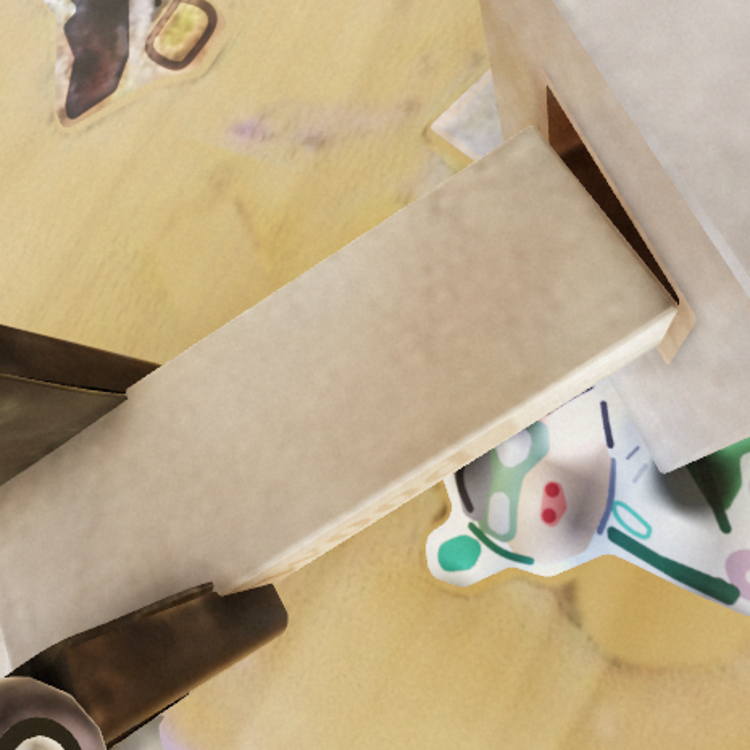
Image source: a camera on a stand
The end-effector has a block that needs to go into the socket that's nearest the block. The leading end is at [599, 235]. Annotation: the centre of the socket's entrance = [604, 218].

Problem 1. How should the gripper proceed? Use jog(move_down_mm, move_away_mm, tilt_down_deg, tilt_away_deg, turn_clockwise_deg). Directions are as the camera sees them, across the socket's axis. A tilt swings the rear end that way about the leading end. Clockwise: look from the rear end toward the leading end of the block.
jog(-1.4, 2.0, -7, 2, -1)

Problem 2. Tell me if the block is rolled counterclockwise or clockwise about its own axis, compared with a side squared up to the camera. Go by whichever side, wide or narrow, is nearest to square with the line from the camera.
Counterclockwise

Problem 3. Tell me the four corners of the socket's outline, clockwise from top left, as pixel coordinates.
[545, 81], [680, 300], [658, 344], [550, 160]

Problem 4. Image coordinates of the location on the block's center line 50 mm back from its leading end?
[221, 476]

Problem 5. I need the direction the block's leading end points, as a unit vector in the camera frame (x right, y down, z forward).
[0.84, -0.54, -0.06]

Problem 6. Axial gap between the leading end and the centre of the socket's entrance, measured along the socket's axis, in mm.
1.6 mm

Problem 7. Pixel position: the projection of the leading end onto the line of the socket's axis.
[590, 225]

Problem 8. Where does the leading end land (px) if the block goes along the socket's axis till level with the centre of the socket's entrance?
[614, 228]
